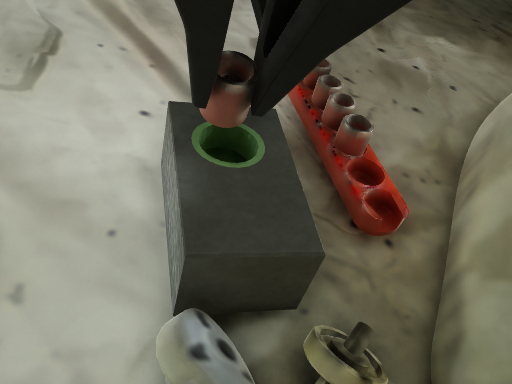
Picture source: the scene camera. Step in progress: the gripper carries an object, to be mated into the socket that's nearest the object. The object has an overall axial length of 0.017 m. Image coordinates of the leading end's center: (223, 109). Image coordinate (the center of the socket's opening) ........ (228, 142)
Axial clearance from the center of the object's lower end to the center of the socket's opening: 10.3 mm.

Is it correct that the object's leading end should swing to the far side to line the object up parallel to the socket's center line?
No

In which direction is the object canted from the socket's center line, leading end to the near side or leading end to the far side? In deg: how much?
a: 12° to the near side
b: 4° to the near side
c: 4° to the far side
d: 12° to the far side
d

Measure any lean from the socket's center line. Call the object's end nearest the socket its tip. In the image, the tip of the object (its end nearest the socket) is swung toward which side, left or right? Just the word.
left

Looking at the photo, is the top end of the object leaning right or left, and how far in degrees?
Right, 3°

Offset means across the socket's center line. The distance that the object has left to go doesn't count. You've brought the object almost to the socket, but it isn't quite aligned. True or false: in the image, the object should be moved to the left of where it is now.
False

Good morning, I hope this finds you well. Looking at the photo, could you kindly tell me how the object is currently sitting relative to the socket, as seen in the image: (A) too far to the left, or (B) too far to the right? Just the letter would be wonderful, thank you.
A

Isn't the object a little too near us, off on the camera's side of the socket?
No

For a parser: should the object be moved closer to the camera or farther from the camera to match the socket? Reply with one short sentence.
It should be moved closer to the camera.

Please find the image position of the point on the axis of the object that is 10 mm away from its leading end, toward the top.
(230, 85)

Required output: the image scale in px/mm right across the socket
3.3

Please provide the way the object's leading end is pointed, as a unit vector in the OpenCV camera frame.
[-0.24, 0.51, 0.83]

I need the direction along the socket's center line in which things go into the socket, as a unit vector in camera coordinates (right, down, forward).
[-0.22, 0.68, 0.70]

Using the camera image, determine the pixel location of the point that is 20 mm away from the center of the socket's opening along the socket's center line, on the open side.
(242, 87)

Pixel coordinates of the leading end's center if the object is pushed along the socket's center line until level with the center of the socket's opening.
(217, 136)

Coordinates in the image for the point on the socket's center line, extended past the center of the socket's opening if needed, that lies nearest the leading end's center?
(235, 115)

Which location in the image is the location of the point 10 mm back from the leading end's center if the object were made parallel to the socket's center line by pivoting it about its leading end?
(229, 79)
